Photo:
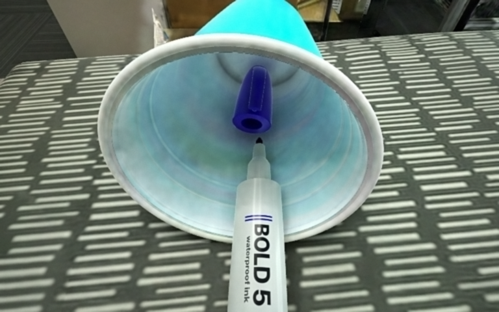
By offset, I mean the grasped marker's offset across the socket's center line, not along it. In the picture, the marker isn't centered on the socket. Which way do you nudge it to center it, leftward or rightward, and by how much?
Leftward, 5 mm

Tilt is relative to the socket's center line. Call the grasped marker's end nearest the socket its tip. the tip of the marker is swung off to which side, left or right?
left

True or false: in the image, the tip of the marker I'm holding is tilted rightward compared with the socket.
False

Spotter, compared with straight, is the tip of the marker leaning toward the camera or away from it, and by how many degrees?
Away from the camera, 10°

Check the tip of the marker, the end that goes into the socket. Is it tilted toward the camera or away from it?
Away from it

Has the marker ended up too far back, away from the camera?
Yes

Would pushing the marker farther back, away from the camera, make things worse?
Yes

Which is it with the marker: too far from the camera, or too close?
Too far from the camera, 3 mm.
